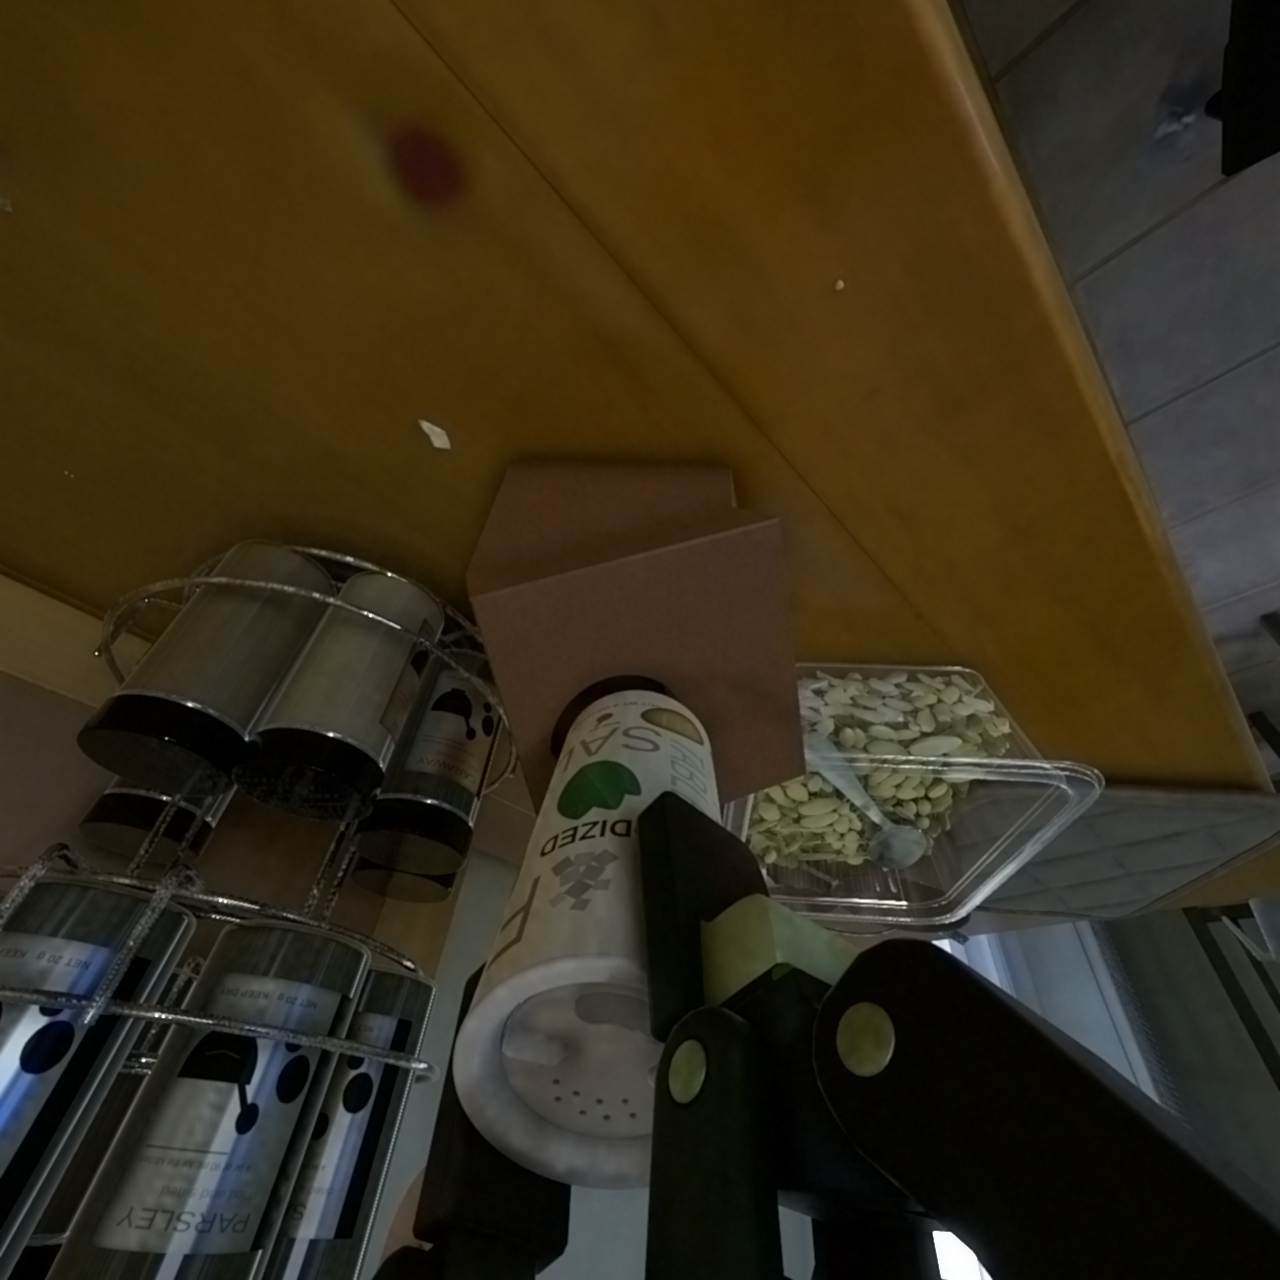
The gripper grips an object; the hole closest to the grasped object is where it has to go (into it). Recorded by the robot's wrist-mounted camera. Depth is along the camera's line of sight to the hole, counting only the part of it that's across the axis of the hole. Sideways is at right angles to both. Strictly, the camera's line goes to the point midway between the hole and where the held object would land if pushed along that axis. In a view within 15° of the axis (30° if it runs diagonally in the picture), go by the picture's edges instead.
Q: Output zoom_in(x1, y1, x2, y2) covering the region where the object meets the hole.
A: zoom_in(460, 490, 1060, 1090)
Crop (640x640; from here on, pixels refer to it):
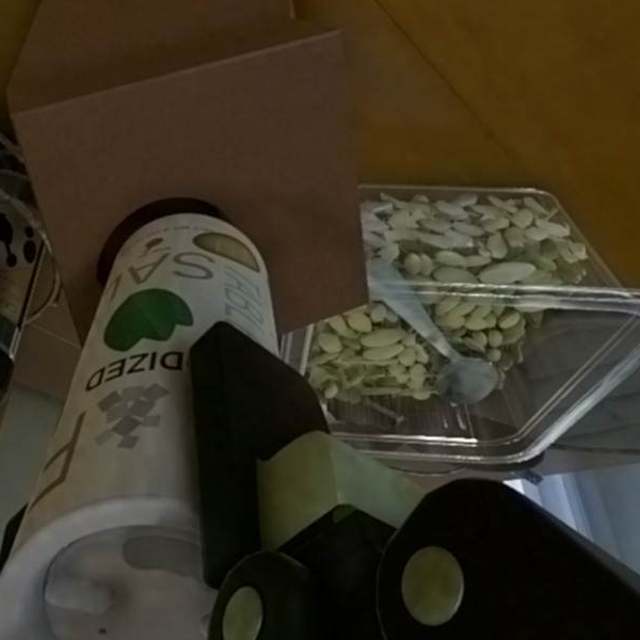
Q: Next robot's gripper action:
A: Swing the object's back end 17° to the right and 10° further from the camera, pivoting on its leading end. Shift the object 1.9 mm to the left and 1.3 mm nearer to the camera. Then push it straight in.
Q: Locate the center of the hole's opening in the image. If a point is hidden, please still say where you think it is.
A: (172, 268)
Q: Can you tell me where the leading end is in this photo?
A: (189, 283)
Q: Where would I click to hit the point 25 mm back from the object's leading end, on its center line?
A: (184, 336)
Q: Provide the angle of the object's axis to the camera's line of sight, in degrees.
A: 28
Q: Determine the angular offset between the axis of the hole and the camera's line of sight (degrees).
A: 31
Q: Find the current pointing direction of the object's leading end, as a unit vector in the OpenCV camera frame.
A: [0.04, -0.29, 0.96]
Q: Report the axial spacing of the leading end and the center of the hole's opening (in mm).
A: 8.4
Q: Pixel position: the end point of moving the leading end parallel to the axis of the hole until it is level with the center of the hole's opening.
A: (180, 268)
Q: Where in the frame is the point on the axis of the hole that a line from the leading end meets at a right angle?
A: (181, 283)
